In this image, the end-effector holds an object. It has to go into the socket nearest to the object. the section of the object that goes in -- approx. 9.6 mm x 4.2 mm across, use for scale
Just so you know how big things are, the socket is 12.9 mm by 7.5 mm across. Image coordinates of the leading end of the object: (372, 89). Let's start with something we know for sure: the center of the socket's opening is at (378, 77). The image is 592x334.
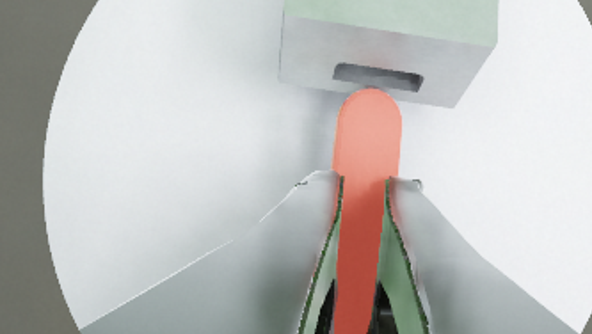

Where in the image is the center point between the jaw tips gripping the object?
(360, 218)
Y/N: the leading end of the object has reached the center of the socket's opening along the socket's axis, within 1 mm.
Yes
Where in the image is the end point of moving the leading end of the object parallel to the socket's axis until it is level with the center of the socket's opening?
(372, 84)
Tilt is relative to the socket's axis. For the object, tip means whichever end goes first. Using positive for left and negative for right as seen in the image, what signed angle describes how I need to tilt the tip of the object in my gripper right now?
-2°
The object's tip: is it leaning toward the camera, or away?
toward
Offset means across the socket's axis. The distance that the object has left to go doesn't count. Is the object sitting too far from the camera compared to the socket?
Yes
